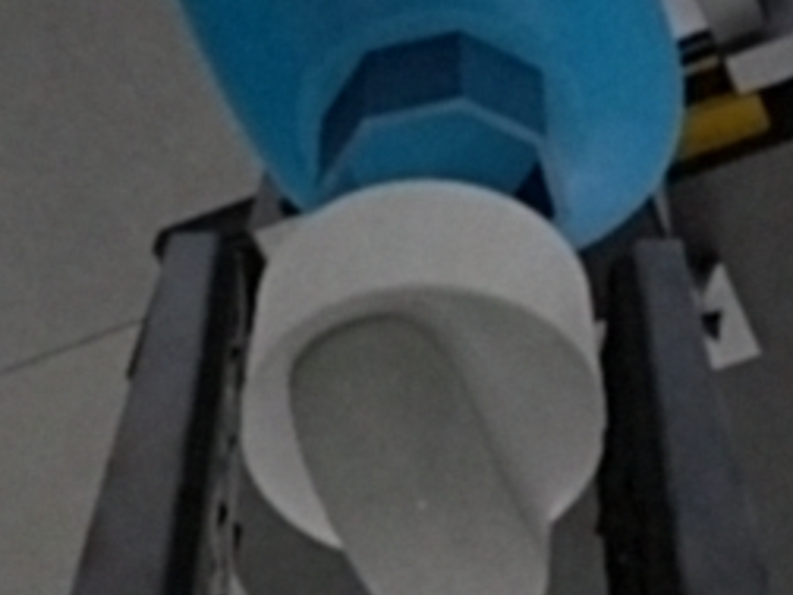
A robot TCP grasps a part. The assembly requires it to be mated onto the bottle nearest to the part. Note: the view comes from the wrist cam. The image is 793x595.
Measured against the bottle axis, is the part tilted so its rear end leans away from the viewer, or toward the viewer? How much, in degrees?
0.3 deg toward
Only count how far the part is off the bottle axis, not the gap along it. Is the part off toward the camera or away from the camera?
toward the camera
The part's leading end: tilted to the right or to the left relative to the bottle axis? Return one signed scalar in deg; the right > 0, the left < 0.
0.4
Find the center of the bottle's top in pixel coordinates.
[444, 202]
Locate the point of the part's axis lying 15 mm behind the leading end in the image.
[423, 427]
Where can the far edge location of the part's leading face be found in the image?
[426, 437]
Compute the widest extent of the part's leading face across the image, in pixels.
331
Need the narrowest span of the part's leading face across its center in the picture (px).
256
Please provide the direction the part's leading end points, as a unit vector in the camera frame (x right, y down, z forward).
[-0.04, -0.48, 0.88]
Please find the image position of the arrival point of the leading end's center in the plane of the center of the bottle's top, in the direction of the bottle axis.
[423, 189]
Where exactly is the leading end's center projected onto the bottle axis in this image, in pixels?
[446, 328]
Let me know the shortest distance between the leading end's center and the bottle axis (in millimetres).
2.7
